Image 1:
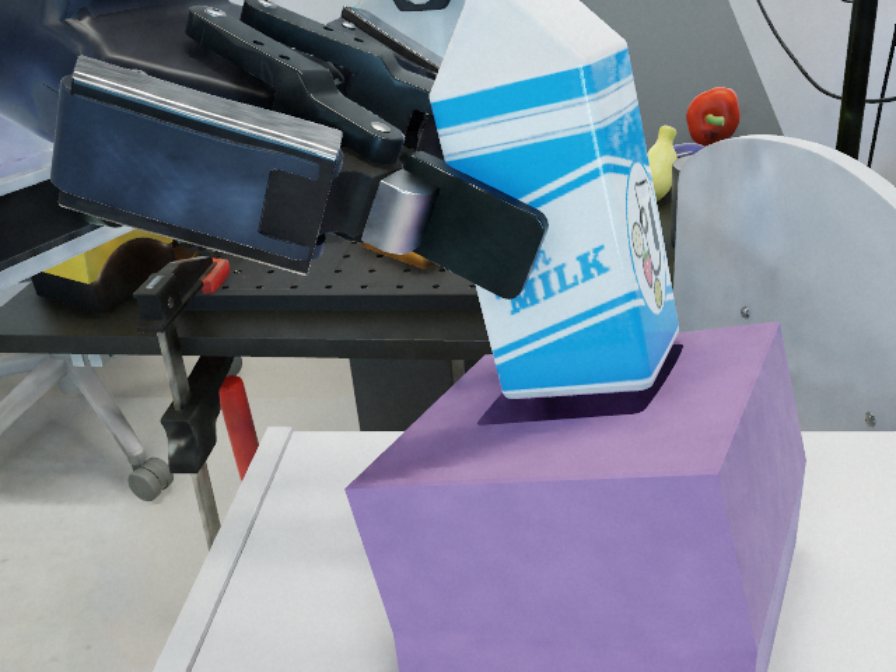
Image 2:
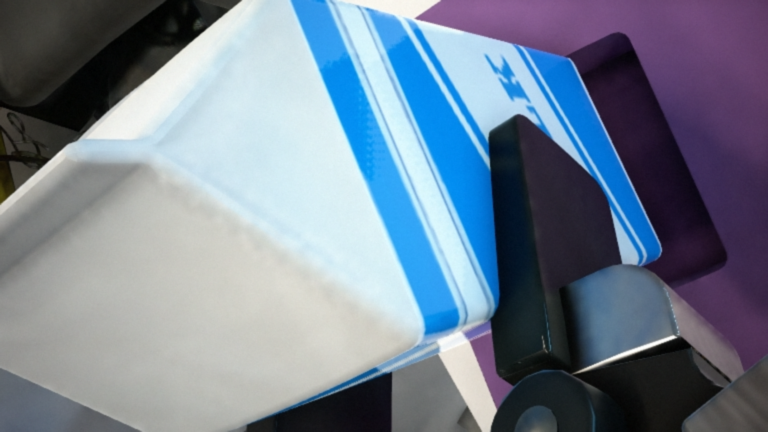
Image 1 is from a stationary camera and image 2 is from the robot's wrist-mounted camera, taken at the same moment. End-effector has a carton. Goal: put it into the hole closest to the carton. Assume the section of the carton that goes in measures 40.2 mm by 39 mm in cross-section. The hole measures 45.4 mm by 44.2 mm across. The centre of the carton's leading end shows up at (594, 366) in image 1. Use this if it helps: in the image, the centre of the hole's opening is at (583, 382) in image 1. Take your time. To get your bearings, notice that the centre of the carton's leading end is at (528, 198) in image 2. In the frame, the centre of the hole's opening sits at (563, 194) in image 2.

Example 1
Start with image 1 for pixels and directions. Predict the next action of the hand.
Turn the carton 2° clockwise, as seen from its tail end. Shift the carton 3.9 mm left and 4.6 mm towards the camera. Then guide it straight in.
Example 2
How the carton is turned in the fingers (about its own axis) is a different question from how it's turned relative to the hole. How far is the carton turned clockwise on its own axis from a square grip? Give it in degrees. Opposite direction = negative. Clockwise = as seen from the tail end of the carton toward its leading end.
1
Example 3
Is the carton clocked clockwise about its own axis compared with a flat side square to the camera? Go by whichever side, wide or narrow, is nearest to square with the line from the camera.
yes
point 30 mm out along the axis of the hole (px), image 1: (555, 273)
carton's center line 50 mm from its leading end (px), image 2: (370, 215)
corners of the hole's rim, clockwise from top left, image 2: (424, 134), (622, 23), (734, 269), (511, 346)
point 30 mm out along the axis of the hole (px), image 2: (487, 210)
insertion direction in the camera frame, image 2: [0.57, -0.10, 0.82]
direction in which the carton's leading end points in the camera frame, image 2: [0.57, -0.06, 0.82]
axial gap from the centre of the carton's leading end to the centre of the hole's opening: 1.9 mm
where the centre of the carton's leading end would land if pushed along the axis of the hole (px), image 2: (533, 197)
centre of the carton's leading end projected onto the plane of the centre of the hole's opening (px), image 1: (596, 373)
